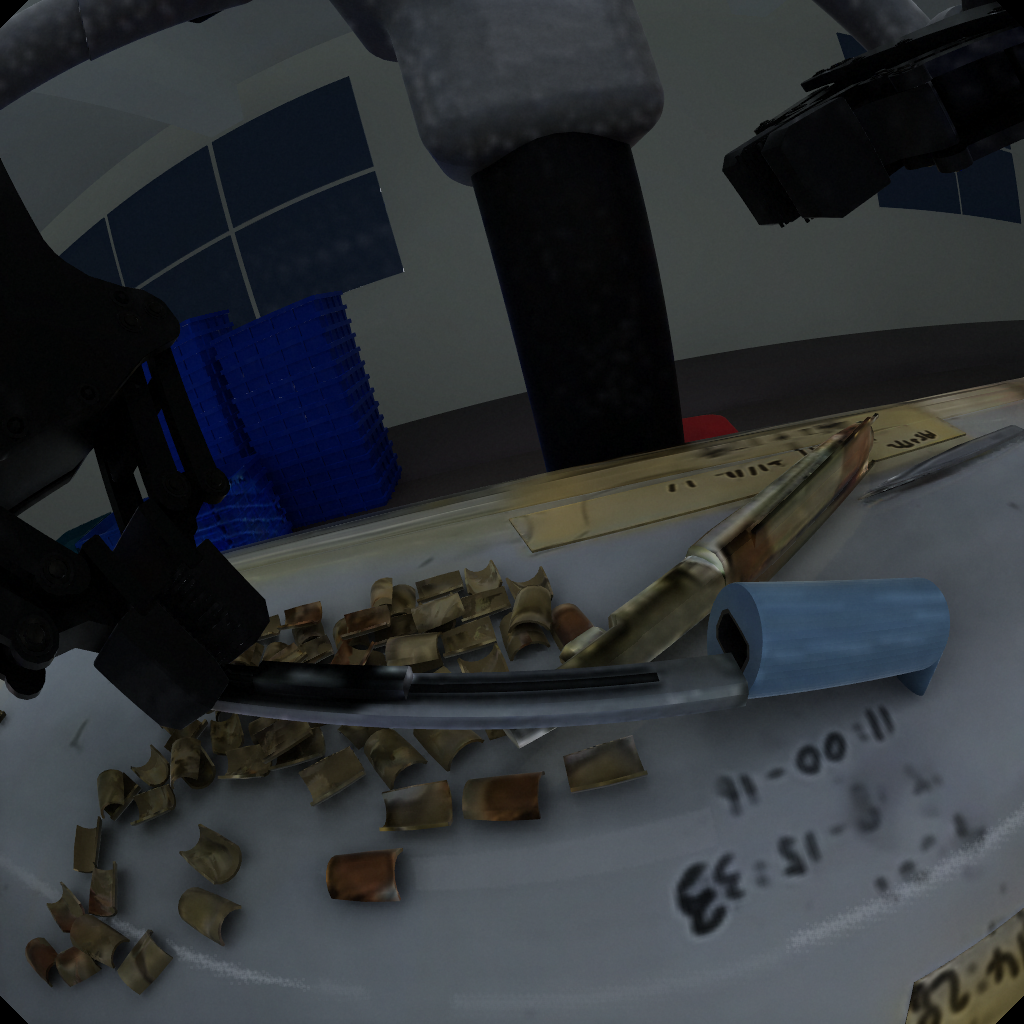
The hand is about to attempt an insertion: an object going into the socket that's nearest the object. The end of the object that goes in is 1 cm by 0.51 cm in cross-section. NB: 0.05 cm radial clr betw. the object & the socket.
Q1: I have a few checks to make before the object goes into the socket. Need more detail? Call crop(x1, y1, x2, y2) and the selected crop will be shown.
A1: crop(520, 510, 890, 880)
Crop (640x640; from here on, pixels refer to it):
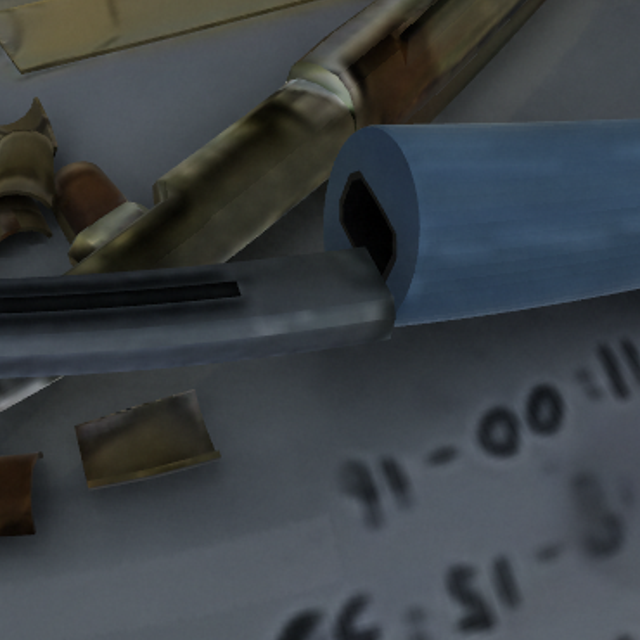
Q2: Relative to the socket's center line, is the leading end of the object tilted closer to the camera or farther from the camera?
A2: closer
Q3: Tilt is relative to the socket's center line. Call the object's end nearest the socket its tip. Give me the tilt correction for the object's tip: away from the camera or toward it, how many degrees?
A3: Away from the camera, 8.0°
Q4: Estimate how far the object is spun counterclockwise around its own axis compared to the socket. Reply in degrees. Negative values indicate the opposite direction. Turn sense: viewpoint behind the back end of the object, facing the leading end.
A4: 7.5
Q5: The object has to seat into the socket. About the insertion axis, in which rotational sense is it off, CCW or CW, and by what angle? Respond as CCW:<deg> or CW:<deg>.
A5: CCW:7.5
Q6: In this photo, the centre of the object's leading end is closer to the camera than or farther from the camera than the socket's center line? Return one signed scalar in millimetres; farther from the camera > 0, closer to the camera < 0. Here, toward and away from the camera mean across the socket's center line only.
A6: -6
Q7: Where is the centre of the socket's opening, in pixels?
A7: (366, 227)
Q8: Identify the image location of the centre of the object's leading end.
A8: (374, 292)
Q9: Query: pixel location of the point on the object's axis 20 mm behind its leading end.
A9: (159, 317)
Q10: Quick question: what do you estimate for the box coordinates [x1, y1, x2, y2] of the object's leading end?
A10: [355, 247, 395, 339]
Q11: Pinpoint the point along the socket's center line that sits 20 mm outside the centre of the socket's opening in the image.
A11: (176, 233)
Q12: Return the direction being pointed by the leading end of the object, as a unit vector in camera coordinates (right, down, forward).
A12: [1.00, -0.06, -0.06]
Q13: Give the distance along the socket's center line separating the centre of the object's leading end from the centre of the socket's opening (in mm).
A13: 3
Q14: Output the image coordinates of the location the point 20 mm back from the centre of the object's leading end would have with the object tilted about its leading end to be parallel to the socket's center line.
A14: (165, 304)
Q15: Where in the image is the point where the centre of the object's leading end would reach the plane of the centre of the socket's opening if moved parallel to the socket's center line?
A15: (399, 290)
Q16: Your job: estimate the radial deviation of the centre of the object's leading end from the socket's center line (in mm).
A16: 9
